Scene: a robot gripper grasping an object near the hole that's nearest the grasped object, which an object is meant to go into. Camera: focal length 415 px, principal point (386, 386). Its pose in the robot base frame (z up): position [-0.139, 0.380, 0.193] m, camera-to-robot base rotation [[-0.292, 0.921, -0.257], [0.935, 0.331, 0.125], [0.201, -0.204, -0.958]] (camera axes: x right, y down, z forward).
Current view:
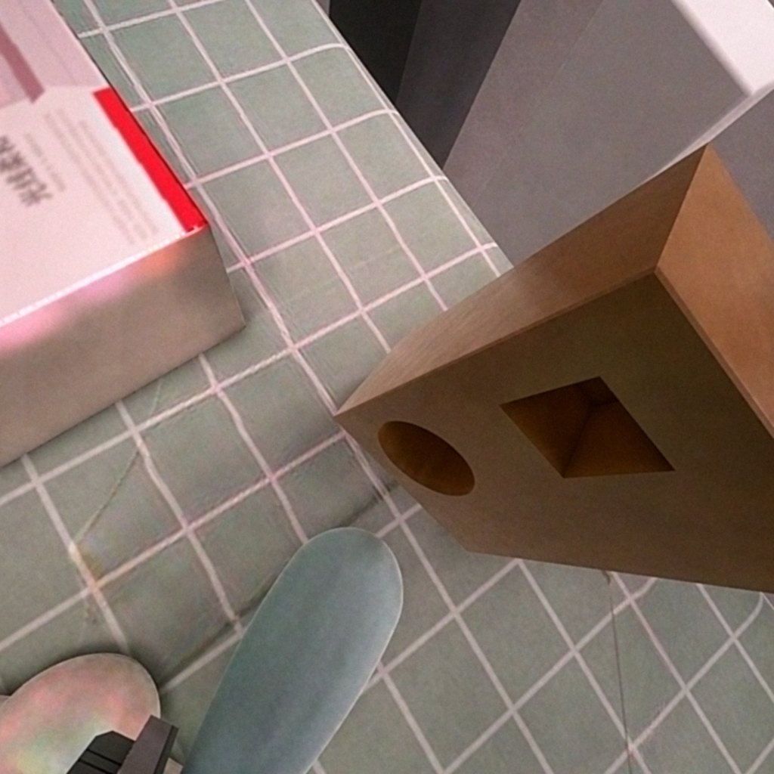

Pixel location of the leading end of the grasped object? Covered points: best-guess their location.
(375, 536)
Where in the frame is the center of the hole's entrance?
(423, 460)
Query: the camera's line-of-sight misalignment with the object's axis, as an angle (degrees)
77
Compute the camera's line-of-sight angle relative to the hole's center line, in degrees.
64
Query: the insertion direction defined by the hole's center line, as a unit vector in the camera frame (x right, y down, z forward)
[0.55, -0.66, 0.51]
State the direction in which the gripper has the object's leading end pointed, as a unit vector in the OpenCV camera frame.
[0.50, -0.70, 0.51]
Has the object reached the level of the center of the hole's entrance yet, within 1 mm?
no
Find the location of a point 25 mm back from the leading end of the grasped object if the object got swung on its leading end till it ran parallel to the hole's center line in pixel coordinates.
(316, 624)
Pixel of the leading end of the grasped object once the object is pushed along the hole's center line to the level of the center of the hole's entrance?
(419, 469)
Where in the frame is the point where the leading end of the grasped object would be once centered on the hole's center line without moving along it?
(377, 529)
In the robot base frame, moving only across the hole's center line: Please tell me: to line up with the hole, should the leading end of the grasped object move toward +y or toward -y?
-y
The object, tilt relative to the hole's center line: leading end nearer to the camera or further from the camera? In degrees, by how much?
1° nearer
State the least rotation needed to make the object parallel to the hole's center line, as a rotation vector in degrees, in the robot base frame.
[1, -1, -3]
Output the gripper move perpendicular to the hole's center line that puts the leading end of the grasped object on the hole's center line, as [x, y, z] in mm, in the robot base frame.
[-2.3, -1.3, 6.4]
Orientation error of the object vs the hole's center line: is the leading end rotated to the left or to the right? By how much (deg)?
3° left
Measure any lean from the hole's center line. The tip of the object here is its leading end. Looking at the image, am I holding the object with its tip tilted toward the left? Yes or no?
Yes
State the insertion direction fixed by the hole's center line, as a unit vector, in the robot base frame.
[-0.90, 0.36, -0.25]
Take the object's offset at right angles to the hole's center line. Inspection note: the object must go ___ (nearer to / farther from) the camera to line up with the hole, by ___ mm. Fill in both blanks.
Nearer to, 7 mm
